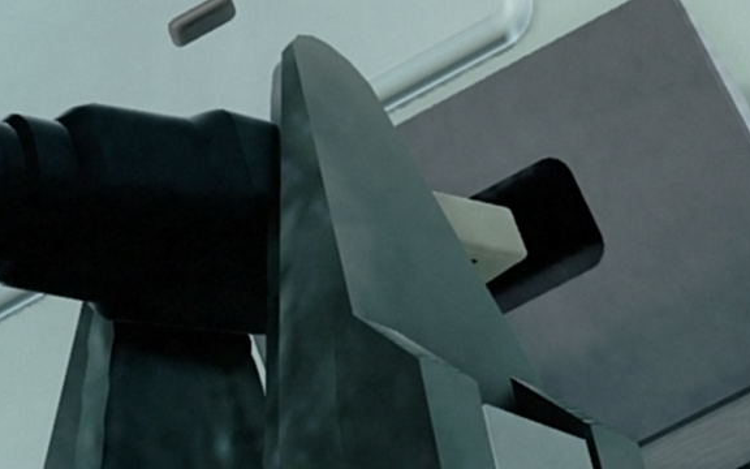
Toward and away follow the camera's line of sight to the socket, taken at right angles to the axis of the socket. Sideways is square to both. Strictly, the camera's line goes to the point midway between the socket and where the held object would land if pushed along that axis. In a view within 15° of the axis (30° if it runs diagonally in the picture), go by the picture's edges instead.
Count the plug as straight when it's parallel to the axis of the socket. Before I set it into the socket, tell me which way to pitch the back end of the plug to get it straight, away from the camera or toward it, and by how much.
Toward the camera by 16°

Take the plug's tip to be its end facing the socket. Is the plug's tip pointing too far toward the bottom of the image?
No

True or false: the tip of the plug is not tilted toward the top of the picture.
False

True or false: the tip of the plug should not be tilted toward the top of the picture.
True

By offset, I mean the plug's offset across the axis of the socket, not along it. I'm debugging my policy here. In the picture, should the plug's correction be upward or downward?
Upward

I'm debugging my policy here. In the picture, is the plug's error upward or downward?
Downward

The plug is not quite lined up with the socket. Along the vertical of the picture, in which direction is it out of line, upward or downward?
Downward

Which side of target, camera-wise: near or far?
Near.
